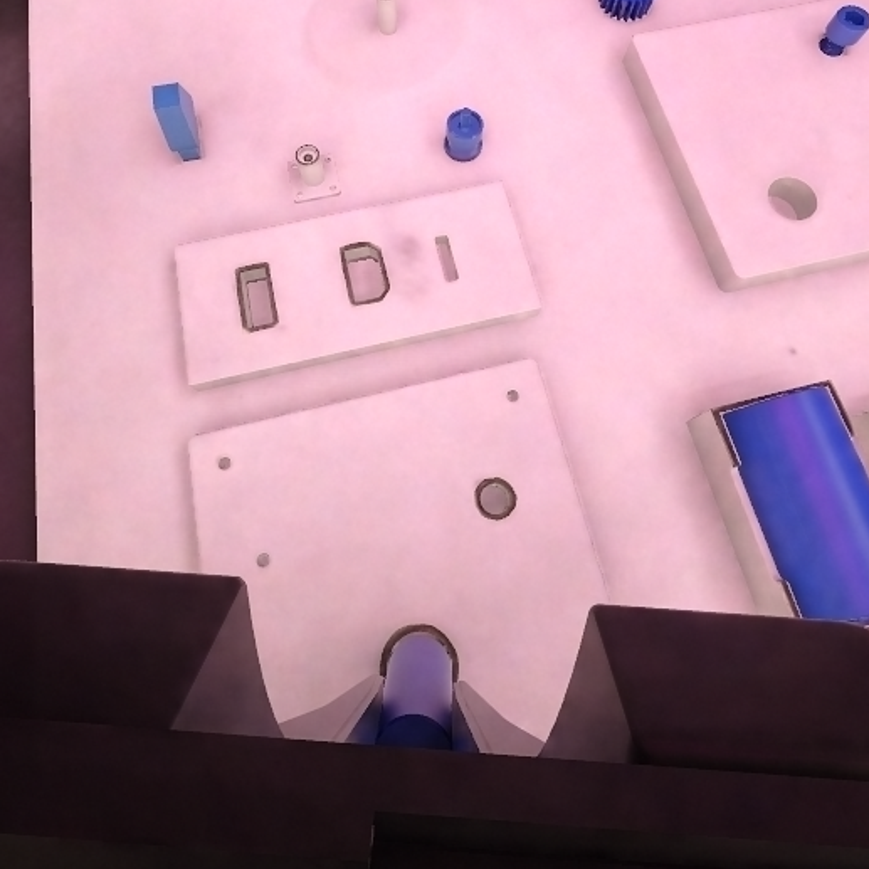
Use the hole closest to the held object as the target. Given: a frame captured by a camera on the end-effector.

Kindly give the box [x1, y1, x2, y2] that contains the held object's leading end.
[388, 634, 451, 703]

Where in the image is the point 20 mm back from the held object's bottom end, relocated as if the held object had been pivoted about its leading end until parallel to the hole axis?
[419, 682]

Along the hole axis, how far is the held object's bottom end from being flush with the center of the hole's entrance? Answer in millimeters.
Unclear when looking along the axis: roughly 0 to 17 mm. A side view would settle it.

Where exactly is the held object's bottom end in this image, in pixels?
[419, 668]

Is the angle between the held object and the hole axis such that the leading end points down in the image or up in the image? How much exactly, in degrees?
10° up

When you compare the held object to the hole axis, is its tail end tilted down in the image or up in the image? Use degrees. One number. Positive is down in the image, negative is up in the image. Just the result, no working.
10

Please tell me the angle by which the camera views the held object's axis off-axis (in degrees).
18

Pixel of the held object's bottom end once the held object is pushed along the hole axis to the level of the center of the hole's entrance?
[420, 661]

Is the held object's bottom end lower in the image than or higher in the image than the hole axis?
Higher

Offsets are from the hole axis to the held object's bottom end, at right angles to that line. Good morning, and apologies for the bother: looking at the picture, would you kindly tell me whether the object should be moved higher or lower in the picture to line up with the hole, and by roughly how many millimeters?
Lower, by 1.6 mm

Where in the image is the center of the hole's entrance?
[419, 668]

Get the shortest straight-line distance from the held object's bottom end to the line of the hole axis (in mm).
1.7

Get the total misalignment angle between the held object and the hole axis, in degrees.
10
